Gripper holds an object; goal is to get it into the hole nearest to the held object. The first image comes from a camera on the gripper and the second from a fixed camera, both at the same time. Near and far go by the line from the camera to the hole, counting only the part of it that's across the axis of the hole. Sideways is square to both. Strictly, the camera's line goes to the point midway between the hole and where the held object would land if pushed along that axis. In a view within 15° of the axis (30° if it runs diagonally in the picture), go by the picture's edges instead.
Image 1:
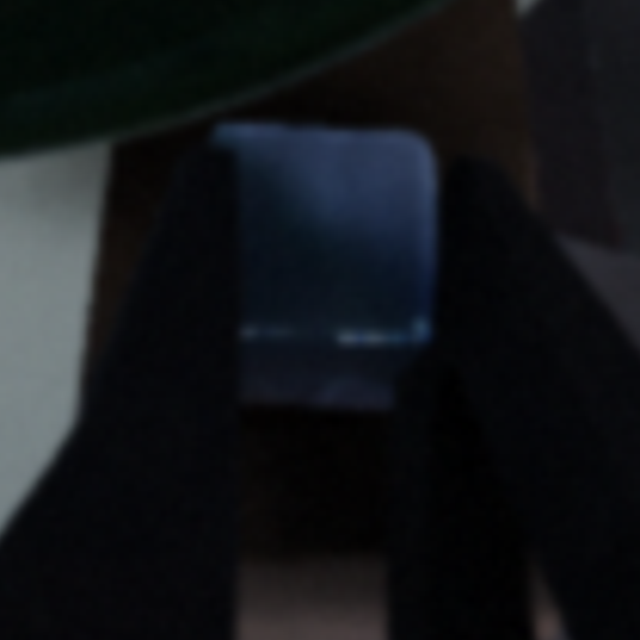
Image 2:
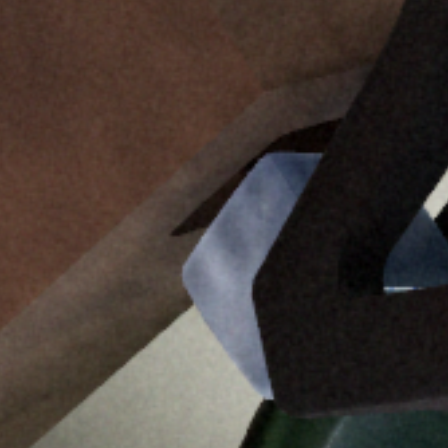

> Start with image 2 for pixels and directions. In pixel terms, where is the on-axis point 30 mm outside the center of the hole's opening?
(441, 425)
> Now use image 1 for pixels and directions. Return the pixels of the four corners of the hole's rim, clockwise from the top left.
(173, 242), (380, 232), (382, 424), (156, 431)
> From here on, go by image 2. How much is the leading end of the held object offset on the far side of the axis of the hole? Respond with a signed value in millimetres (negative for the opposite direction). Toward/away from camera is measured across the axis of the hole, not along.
-2.6
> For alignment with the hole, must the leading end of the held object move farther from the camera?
yes
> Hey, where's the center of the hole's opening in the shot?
(278, 171)
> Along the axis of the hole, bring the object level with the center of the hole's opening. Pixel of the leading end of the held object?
(259, 176)
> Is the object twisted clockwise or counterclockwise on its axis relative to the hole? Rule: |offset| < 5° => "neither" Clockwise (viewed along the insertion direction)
neither
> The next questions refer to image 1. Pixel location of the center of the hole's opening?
(271, 329)
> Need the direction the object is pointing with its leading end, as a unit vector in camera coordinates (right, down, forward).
[-0.18, 0.48, 0.86]
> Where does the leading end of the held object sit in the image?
(300, 308)
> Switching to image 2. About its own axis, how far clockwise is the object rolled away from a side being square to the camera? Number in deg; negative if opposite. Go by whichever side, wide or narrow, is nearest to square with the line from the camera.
-35
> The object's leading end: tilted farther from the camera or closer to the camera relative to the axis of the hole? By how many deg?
farther, 16°
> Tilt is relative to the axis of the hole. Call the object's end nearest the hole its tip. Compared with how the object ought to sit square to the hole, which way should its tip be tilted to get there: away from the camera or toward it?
Toward it
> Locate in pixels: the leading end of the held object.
(279, 207)
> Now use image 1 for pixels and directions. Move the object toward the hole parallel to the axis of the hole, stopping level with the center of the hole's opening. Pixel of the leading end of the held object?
(306, 328)
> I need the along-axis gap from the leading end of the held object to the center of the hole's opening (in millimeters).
3.6 mm
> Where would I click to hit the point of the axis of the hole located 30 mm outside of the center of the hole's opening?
(198, 123)
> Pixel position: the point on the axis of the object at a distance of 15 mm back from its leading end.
(315, 242)
